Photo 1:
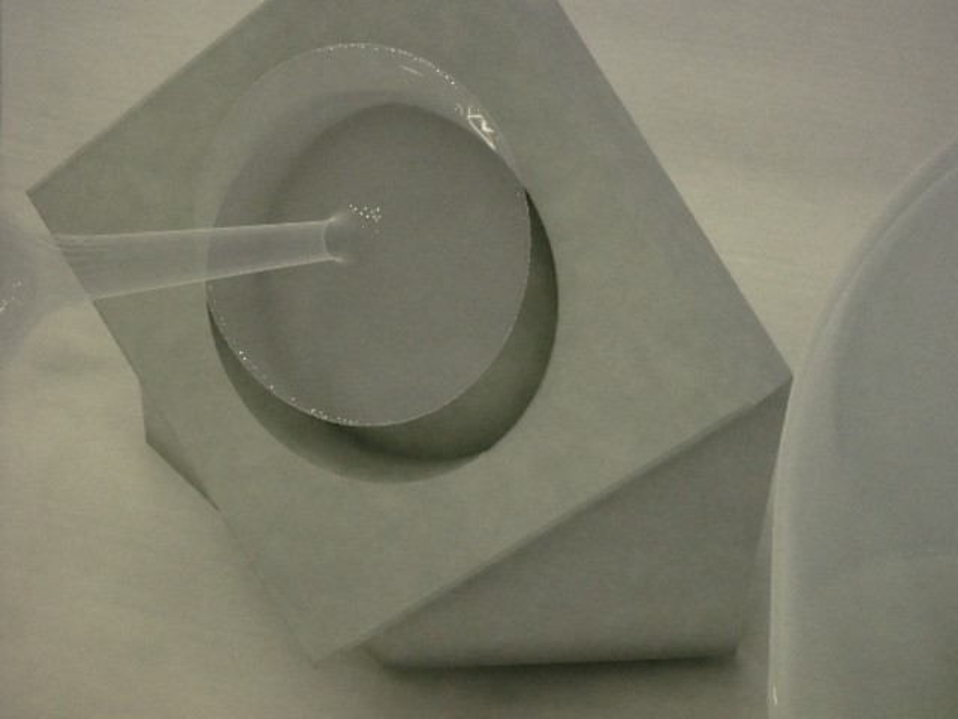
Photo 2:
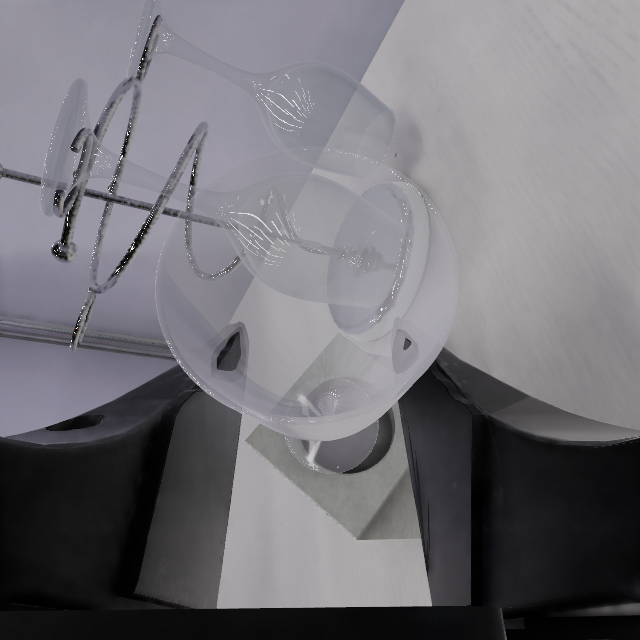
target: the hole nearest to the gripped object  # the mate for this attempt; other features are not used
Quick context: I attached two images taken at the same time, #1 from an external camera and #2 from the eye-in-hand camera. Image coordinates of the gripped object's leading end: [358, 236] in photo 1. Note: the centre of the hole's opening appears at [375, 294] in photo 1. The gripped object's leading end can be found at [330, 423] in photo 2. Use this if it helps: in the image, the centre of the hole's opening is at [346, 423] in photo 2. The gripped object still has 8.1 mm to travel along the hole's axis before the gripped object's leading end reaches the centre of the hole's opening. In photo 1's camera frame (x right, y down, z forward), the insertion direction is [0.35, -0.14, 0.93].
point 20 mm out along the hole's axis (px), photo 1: [319, 310]
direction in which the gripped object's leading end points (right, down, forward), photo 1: [0.43, -0.12, 0.90]
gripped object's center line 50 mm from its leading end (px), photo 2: [328, 409]
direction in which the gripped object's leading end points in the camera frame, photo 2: [0.04, 0.35, 0.94]
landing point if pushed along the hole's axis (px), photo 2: [330, 426]
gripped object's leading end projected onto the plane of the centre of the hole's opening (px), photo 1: [379, 232]
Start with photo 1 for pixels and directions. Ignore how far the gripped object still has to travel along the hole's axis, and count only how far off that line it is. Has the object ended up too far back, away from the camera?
No
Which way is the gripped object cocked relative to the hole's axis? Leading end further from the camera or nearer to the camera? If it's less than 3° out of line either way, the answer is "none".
nearer
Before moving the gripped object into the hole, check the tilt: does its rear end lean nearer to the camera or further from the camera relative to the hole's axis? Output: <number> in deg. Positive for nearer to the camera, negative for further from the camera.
-4.4
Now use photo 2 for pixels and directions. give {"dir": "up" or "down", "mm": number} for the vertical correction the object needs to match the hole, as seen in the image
{"dir": "up", "mm": 2.0}
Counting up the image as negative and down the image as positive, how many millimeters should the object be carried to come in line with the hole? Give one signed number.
-2.0 mm
